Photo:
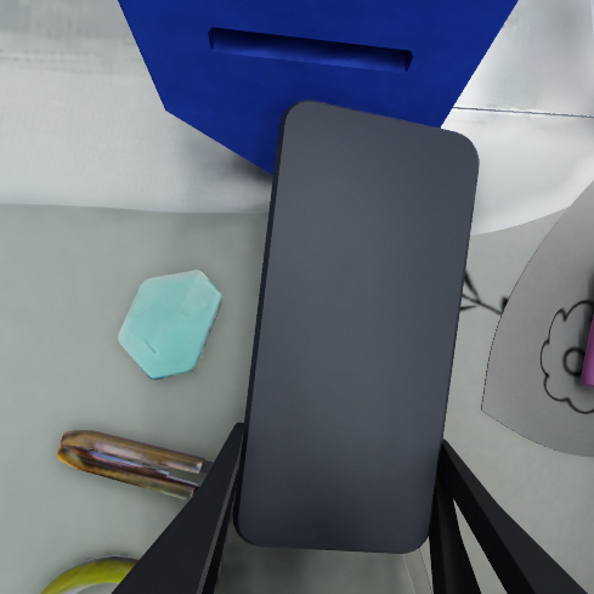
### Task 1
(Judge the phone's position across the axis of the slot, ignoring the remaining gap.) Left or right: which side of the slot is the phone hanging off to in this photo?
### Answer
right
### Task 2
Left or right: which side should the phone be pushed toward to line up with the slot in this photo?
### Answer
left
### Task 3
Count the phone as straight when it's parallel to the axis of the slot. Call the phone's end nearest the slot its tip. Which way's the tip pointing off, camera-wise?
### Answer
Toward the camera.
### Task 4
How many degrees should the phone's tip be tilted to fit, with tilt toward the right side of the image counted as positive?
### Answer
-7.1°
